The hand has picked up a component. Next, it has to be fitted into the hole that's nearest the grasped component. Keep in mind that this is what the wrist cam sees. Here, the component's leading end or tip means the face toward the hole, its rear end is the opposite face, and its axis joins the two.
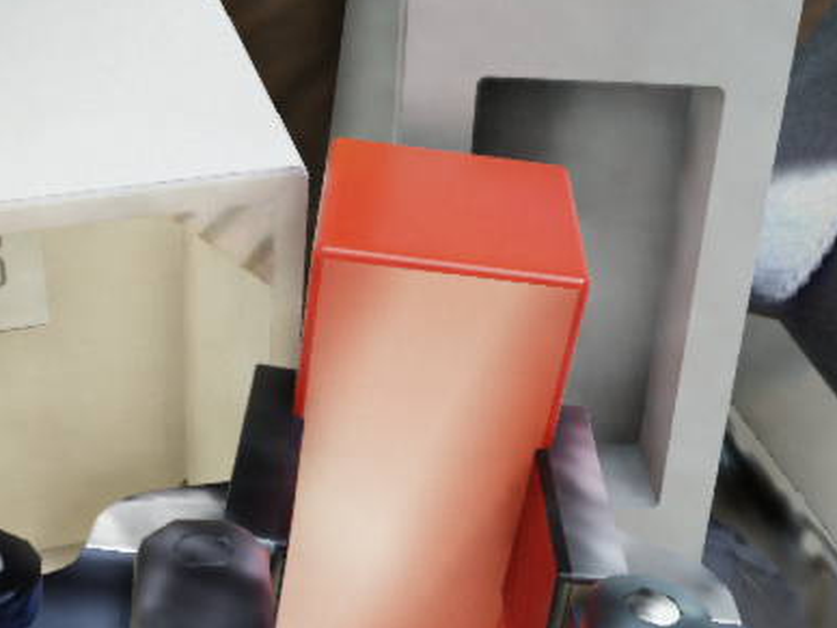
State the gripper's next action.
Swing the component's rear end 6° to the near side, pivoting on its leading end. Turn it 5° counterclockwise, as seen from its rear end. Move the component 21.9 mm right and 1.8 mm to the near side. Then guide it straight in.
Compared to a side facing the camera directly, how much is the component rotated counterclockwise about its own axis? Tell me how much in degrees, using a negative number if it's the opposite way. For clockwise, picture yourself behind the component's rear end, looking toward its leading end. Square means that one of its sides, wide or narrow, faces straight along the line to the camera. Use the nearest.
-9
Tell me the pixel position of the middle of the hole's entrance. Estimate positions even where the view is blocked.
(574, 308)
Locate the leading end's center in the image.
(414, 355)
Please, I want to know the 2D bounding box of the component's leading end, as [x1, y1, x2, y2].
[282, 131, 569, 541]
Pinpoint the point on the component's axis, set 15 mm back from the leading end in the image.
(414, 420)
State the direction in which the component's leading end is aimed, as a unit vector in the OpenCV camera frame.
[0.02, -0.53, 0.85]
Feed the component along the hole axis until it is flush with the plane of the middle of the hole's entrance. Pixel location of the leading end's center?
(413, 344)
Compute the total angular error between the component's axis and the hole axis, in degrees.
6
